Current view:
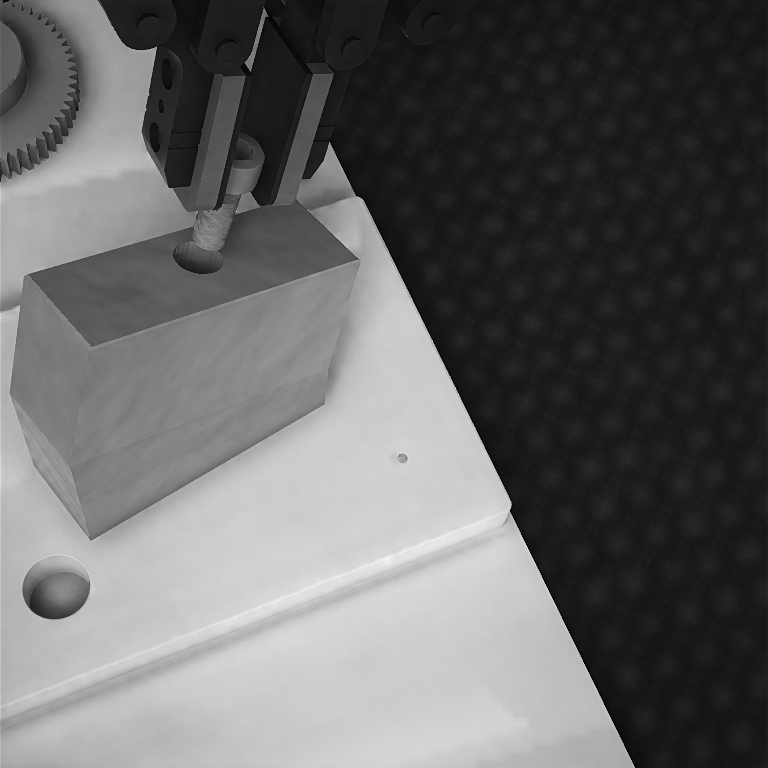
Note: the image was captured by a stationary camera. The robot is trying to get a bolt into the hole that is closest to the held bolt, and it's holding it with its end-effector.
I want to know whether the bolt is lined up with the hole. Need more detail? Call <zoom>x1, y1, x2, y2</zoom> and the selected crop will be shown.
<zoom>110, 120, 310, 320</zoom>
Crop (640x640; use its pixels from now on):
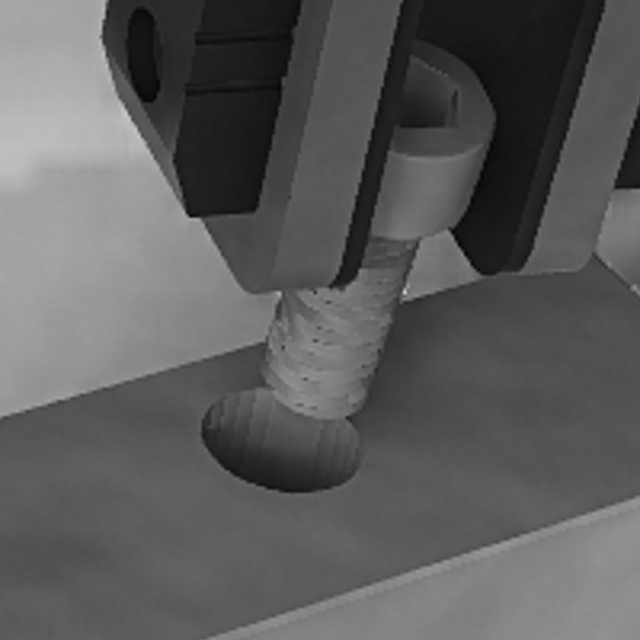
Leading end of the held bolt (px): (313,379)
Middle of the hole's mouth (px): (282,440)
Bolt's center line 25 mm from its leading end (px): (395,128)
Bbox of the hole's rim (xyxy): [201, 388, 363, 493]
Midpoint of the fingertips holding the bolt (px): (385,125)
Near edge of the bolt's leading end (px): (304,417)
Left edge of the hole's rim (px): (201,422)
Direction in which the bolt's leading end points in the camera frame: [-0.31, 0.63, 0.71]
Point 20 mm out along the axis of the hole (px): (330,220)
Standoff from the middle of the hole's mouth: 3.4 mm
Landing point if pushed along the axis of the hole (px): (305,414)
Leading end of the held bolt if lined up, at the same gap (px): (290,404)
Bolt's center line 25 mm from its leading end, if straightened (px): (373,99)
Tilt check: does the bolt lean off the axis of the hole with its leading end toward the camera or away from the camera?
Away
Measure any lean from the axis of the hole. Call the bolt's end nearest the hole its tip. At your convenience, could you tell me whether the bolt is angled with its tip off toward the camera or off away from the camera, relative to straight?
Away
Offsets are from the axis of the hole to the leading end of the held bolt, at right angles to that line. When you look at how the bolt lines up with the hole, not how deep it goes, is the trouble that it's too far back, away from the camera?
Yes
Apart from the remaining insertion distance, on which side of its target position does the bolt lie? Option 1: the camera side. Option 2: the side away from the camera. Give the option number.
2
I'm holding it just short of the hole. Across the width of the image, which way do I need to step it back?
To the left.
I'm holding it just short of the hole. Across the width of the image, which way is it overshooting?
To the right.
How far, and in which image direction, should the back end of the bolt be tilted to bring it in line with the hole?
4.3° to the left
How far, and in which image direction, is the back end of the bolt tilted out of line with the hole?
4.3° to the right
